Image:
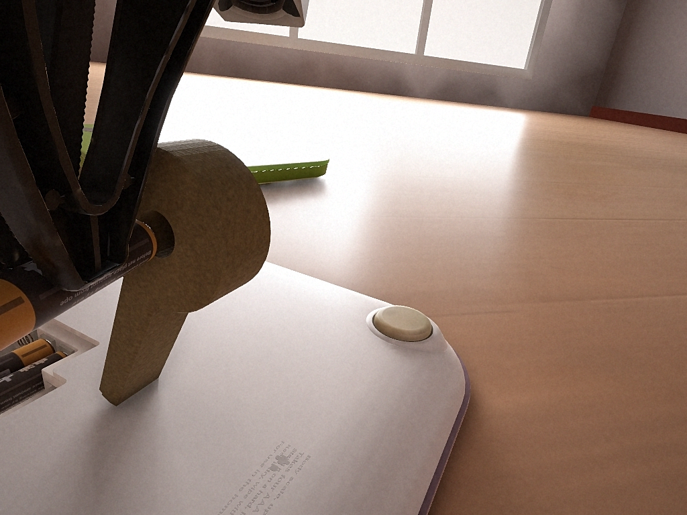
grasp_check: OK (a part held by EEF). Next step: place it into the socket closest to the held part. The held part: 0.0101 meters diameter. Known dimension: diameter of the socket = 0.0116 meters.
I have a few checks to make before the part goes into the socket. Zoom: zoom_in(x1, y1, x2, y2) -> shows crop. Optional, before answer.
zoom_in(0, 80, 260, 340)
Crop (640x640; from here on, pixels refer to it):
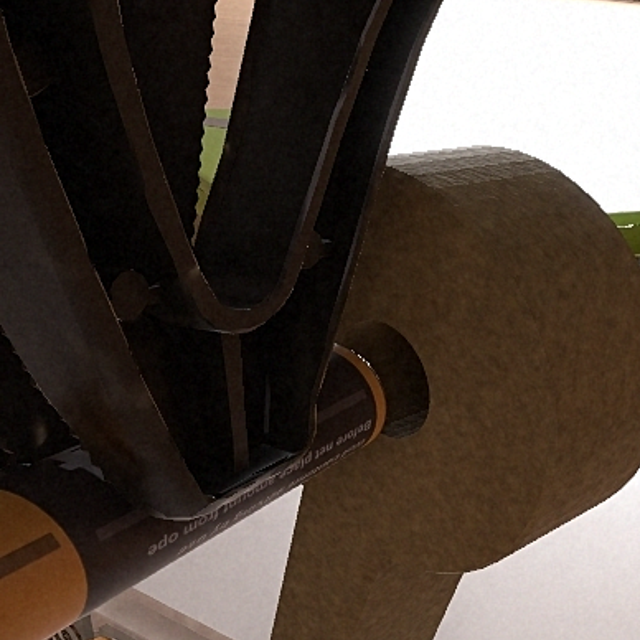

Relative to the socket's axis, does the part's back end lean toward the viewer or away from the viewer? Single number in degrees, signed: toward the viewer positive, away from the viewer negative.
+13.1

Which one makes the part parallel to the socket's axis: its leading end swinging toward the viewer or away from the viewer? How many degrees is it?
13.1° toward

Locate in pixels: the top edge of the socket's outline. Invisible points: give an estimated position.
[360, 321]

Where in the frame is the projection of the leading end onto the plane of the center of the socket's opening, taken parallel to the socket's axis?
[384, 378]

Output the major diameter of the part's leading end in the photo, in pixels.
117

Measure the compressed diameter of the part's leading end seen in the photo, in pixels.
88

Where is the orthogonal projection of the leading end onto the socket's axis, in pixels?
[339, 394]

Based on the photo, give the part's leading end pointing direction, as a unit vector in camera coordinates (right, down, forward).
[0.20, -0.36, 0.91]

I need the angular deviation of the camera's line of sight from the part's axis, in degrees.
41.3

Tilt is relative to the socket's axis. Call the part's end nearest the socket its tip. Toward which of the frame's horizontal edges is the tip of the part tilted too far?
Toward the top edge

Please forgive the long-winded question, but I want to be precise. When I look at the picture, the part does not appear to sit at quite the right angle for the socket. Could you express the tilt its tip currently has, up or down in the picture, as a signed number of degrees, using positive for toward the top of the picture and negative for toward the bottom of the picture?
+6.5°

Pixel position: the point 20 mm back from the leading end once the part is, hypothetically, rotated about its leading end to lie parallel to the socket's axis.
[118, 465]

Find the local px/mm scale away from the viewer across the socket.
7.0

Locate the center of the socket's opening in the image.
[383, 380]
